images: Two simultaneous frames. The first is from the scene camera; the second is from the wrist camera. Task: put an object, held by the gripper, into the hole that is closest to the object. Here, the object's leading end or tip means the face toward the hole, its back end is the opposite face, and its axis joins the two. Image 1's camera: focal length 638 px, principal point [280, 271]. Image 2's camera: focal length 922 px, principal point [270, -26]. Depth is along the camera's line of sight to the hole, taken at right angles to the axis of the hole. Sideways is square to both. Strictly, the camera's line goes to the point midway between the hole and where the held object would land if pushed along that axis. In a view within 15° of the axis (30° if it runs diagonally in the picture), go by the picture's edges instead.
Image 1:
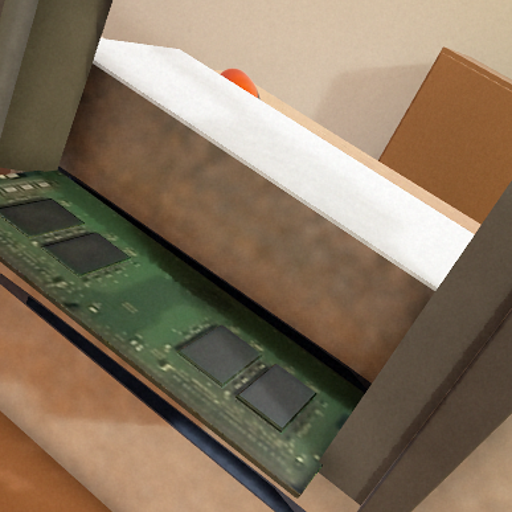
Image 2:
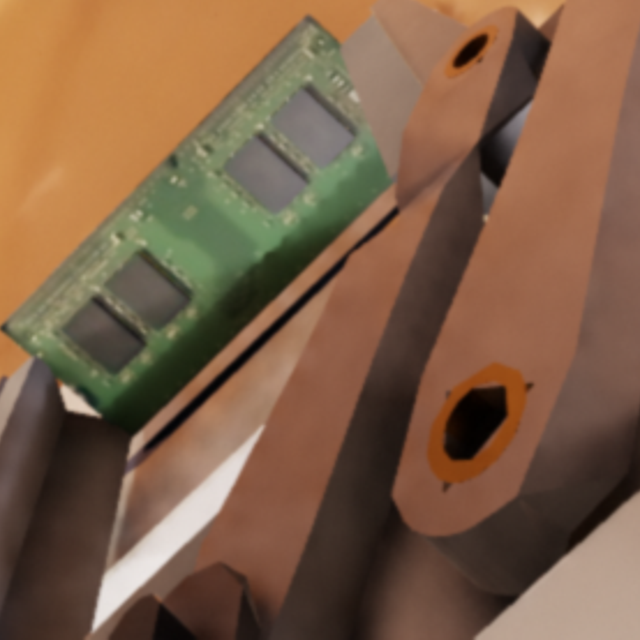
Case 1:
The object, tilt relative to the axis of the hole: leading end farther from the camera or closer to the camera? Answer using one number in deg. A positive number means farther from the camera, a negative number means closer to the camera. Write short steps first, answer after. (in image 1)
If it were straight, the object would be seen about 36° from end-on
It's seen about 36° from end-on
Its back end leans 36 - 36 = 0°
So: 0

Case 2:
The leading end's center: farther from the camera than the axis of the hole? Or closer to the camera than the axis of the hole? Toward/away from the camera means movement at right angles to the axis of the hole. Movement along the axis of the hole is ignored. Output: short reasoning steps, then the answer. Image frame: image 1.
Image 1: leading end at [200, 275], hole at [212, 282]
Image 2: leading end at [281, 292], hole at [298, 306]
Let g be the gap along the axis, d the offset away from image 1's camera, and s the offset downward in image 1
s ≈ -1.8 mm
In image 1 it looks 1.4 mm out along the axis: 0.58 g + 0.82 d + 0.01 s = 1.4
In image 2 it looks 3.4 mm out along the axis: 0.93 g + 0.22 d + 0.3 s = 3.4
Solving: g = 4.6 mm, d = -1.5 mm
So: closer

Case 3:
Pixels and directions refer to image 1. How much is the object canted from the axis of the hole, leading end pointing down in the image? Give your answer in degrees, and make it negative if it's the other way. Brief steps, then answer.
Leading end at [200, 275]
20 mm back along its center line: [127, 308]
If it were straight, that would be at [125, 307]
The difference has a component of 1.5 px down in the image
At about 6.91 px/mm, that's 1.5 / 6.91 = 0.2 mm
Its back end leans asin(0.2 / 20) = 1° that way, so its leading end points up in the image
So: -1

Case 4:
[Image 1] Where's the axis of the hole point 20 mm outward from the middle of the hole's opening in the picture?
[143, 313]

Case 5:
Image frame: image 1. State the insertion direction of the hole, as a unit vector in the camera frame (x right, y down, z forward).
[0.44, -0.23, 0.87]

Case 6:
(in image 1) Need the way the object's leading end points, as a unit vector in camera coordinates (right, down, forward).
[0.43, -0.23, 0.87]

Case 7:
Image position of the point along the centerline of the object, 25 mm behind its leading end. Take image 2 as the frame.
[167, 188]

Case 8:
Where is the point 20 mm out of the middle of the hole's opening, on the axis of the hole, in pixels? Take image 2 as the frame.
[210, 224]

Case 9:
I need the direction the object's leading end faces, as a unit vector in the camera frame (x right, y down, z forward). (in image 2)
[0.72, 0.69, 0.12]

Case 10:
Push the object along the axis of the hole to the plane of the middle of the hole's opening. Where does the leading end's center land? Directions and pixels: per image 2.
[301, 310]

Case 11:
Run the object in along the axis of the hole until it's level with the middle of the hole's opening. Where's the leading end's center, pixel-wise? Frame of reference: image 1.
[215, 269]
